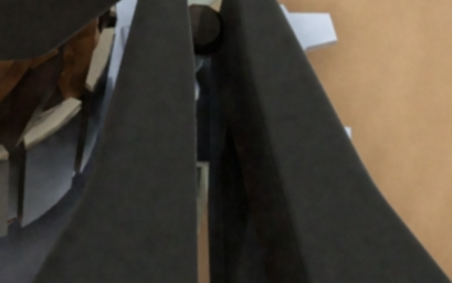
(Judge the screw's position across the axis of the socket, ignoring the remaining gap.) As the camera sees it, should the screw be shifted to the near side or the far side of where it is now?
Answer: the near side

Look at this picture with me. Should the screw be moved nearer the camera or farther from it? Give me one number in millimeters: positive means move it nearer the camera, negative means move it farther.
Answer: +3 mm

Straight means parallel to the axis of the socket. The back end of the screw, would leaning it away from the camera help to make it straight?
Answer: Yes
